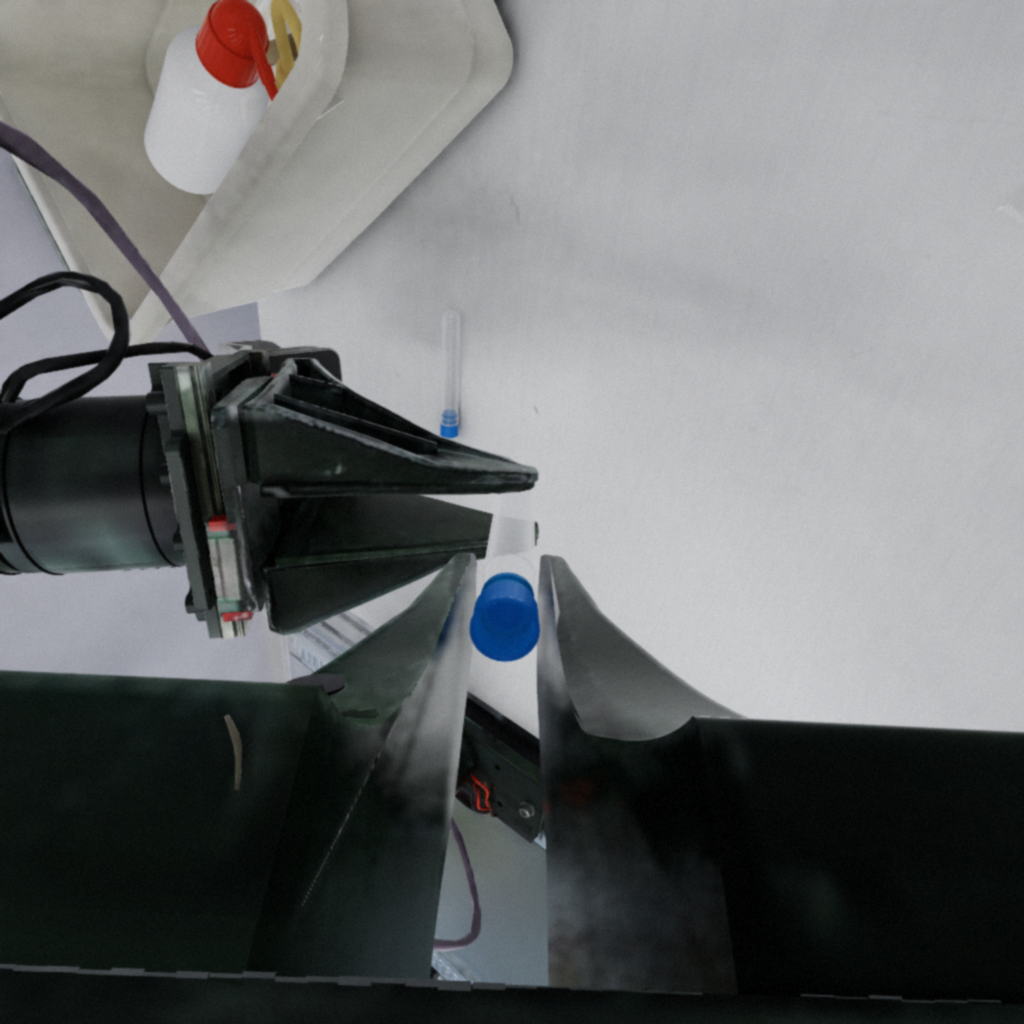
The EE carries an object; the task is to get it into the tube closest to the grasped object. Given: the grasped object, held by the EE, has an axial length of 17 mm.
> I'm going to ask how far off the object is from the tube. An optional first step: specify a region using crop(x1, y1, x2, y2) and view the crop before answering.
crop(450, 510, 630, 690)
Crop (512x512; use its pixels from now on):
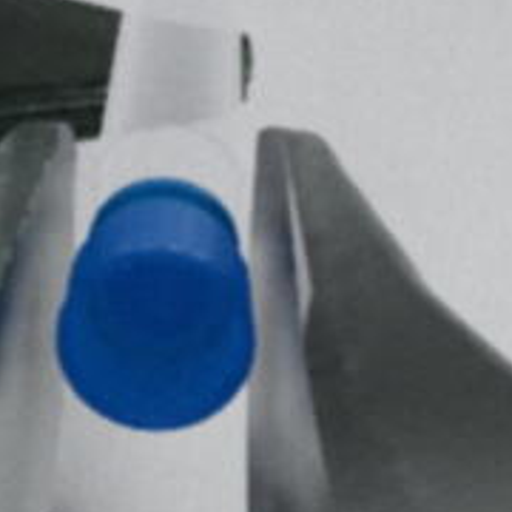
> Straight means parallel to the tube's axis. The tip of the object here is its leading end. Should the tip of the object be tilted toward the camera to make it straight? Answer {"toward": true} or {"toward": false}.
{"toward": true}
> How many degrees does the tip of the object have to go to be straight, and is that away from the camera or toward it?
4°, toward the camera
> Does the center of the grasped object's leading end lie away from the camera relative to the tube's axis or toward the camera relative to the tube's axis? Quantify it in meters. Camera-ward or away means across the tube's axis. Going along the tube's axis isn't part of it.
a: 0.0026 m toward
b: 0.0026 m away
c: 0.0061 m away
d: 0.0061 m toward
a
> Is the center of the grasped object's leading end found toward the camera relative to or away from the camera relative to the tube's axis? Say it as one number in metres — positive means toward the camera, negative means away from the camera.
0.0026
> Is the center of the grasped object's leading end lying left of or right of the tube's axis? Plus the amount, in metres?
0.0001 m right
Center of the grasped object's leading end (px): x=164, y=240
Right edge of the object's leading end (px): x=239, y=247
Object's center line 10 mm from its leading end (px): x=159, y=298
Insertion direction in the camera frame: [0.03, -0.34, 0.94]
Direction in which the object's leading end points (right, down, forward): [0.03, -0.27, 0.96]
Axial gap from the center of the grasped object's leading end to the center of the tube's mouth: 0.0134 m
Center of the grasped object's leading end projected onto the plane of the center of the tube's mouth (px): x=170, y=163
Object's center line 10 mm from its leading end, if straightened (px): x=158, y=308
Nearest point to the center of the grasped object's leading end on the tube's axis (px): x=159, y=272
